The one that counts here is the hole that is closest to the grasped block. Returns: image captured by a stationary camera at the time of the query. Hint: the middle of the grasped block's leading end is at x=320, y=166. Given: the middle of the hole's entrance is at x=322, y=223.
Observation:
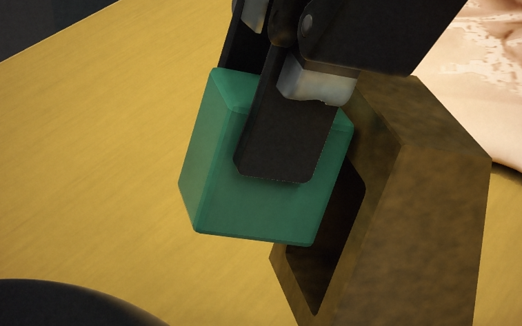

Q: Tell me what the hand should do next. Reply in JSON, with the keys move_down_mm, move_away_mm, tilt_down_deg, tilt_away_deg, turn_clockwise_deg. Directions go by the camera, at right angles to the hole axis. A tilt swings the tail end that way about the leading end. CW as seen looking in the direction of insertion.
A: {"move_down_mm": 16.7, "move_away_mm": -3.0, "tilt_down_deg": 1, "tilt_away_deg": 0, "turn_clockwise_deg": 2}

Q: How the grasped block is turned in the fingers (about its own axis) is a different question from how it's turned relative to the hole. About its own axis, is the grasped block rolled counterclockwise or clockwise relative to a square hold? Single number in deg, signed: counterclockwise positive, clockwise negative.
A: 1.8

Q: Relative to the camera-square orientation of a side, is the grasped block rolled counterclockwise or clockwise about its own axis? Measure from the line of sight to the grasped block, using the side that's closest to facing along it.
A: clockwise
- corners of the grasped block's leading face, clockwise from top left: x=327, y=86, x=358, y=127, x=313, y=249, x=287, y=201
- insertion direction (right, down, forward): [0.92, 0.13, 0.36]
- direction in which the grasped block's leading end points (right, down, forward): [0.92, 0.15, 0.35]
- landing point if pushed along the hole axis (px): x=325, y=167
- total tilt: 0.8°
